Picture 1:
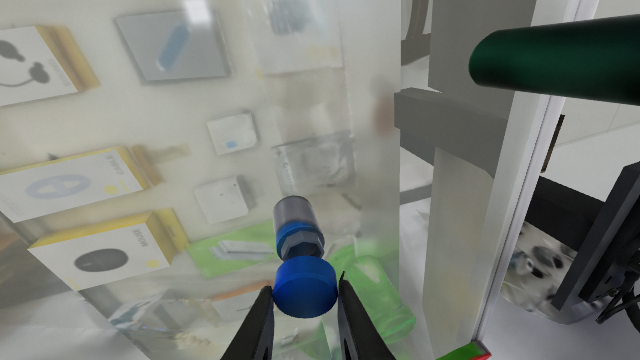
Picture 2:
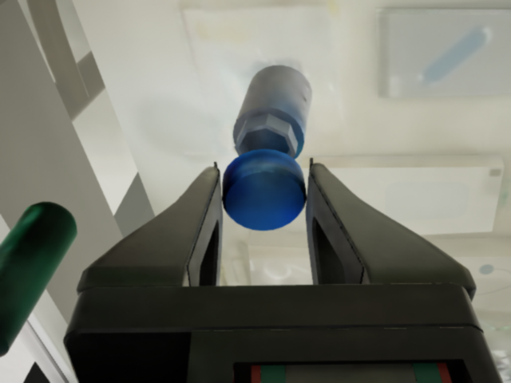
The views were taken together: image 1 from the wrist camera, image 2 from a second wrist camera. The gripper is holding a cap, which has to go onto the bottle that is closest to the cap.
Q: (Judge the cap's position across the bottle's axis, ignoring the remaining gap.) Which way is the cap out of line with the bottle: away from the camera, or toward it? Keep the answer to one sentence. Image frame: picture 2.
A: It is out of line away from the camera.
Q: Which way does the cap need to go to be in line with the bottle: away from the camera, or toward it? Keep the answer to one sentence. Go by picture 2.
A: It needs to go toward the camera.
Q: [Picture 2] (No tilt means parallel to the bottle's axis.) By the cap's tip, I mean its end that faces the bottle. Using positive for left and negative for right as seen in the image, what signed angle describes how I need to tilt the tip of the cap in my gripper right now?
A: -12°
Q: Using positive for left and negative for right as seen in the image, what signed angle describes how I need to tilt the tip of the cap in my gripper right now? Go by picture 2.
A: -12°
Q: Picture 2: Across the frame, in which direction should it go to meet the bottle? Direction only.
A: left
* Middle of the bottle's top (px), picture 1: [303, 255]
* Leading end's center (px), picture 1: [305, 278]
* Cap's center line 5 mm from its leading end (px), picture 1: [305, 288]
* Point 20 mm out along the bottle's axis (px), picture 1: [312, 291]
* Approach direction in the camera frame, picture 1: [-0.24, -0.45, 0.86]
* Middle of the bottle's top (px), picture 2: [265, 150]
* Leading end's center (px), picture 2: [263, 182]
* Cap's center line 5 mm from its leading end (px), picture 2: [263, 192]
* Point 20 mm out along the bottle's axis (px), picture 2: [254, 187]
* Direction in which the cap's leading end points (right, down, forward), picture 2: [-0.04, -0.64, 0.76]
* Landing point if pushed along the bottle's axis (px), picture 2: [270, 155]
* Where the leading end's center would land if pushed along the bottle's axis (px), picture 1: [300, 253]
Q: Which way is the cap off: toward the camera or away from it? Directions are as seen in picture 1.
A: Toward the camera, 2 mm.
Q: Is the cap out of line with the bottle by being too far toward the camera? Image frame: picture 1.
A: Yes
